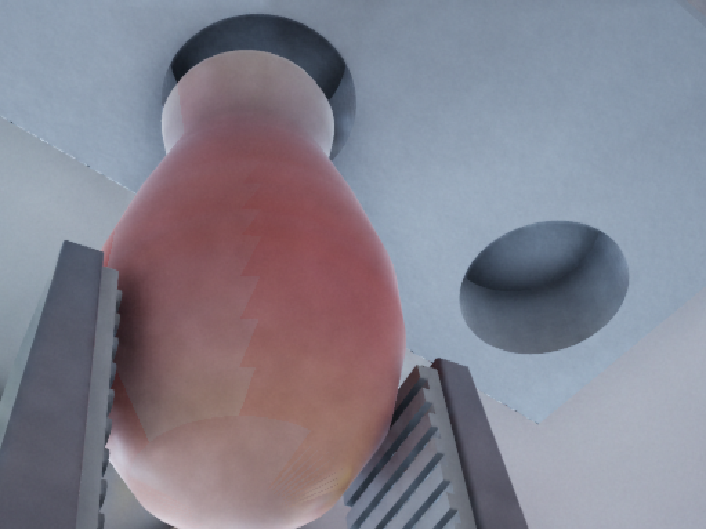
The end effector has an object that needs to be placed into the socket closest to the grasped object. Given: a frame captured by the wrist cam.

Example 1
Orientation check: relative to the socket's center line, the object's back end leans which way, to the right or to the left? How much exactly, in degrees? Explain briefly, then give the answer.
Leading end at [248, 118]
50 mm back along its center line: [243, 348]
If it were straight, that would be at [247, 308]
The difference has a component of 4.4 px to the left
At about 7.75 px/mm, that's 4.4 / 7.75 = 0.6 mm
Its back end leans asin(0.6 / 50) = 1° that way, so its leading end points to the right
So: Left, 1°

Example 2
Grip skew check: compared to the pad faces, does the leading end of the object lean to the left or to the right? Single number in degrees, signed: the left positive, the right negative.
0

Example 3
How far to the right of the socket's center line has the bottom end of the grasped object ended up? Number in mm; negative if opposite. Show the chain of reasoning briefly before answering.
Leading end at [248, 118], socket at [259, 107]
Gap along the axis ≈ 4.2 mm
Pushed straight in, it lands at [248, 106]
Its miss has a component of 10.8 px to the left
Scale that way ≈ 6.0 px/mm
Offset = 10.8 / 6.0 = 1.8 mm
So: -1.8

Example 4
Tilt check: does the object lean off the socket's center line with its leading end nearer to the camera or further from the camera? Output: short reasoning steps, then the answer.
Leading end at [248, 118]
50 mm back along its center line: [243, 348]
If it were straight, that would be at [247, 308]
The difference has a component of 43.2 px further from the camera
At about 5.98 px/mm, that's 43.2 / 5.98 = 7.2 mm
Its back end leans asin(7.2 / 50) = 8° that way, so its leading end points nearer to the camera
So: Nearer
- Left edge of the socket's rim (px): [161, 106]
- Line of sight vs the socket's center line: 27°
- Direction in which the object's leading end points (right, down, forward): [-0.02, -0.74, 0.67]
